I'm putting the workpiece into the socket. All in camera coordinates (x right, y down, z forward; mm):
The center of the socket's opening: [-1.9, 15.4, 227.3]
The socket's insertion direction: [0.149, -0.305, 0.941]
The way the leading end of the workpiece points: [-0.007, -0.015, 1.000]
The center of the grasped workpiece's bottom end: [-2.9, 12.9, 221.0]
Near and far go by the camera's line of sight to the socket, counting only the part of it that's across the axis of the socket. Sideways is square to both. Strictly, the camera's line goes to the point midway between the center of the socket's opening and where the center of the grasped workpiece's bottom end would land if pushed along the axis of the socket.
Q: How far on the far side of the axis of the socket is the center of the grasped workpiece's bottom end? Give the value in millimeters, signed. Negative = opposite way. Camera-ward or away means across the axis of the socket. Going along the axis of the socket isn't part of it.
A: -3.9
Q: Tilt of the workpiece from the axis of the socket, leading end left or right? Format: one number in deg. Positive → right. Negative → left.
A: -2
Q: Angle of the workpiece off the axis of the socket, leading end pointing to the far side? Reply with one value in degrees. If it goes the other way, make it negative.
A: +19
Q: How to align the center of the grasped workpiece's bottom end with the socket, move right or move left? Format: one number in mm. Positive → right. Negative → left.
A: +1.8
